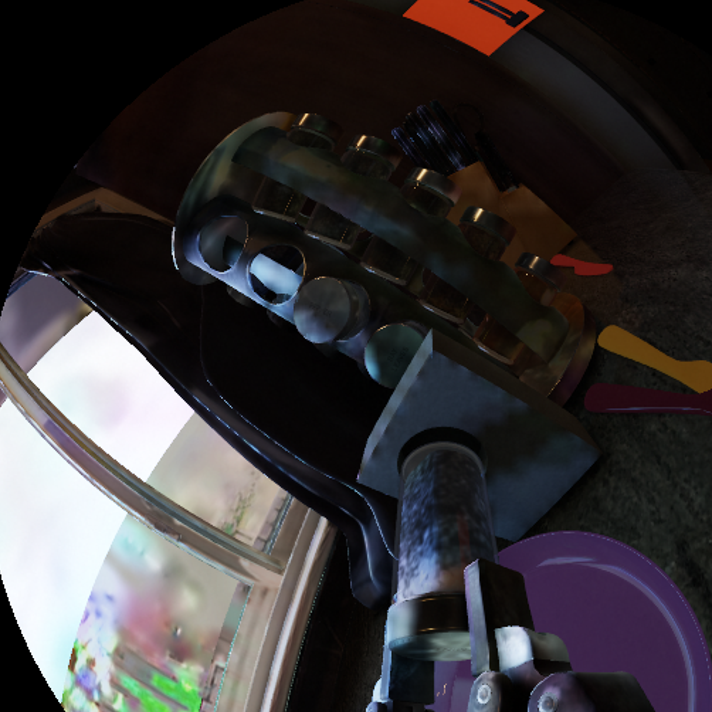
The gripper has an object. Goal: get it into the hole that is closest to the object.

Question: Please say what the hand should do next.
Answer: Swing the object's rear end 6° closer to the camera, pivoting on its leading end. Then push it straight in.

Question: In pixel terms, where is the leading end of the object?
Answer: [442, 470]

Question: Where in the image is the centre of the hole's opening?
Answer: [442, 465]

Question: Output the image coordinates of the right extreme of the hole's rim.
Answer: [487, 462]

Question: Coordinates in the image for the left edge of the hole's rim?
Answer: [397, 468]

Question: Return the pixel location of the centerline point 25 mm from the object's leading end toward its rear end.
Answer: [443, 507]

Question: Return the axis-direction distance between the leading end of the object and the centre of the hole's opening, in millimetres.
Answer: 4.3

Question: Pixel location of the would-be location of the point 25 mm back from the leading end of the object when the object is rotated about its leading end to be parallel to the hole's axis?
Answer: [444, 503]

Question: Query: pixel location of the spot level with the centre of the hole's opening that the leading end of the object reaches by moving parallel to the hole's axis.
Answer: [441, 465]
